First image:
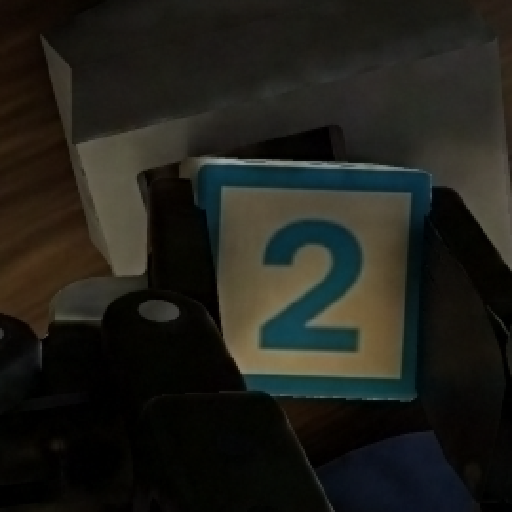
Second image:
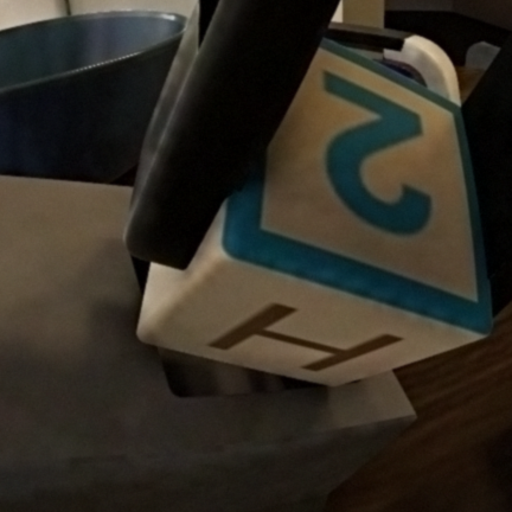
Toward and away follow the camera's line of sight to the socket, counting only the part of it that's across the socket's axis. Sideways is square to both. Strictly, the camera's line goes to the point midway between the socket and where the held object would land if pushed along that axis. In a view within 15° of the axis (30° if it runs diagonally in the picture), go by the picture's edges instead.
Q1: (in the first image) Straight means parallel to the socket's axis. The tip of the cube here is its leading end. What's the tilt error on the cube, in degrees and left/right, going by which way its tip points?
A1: 6.8° left
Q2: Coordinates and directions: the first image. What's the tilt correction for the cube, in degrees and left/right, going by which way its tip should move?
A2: 6.8° right
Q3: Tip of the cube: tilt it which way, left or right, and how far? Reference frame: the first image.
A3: 6.8° to the right
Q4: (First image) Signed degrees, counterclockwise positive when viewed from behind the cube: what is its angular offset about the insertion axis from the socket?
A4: -17.2
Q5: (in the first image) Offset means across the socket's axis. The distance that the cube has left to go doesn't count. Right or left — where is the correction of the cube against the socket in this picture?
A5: Left
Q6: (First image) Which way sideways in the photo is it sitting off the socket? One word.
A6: right
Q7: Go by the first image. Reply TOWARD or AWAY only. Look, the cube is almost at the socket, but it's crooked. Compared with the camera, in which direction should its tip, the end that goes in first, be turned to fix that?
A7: TOWARD
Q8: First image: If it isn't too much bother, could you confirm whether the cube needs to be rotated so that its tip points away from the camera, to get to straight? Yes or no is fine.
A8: No
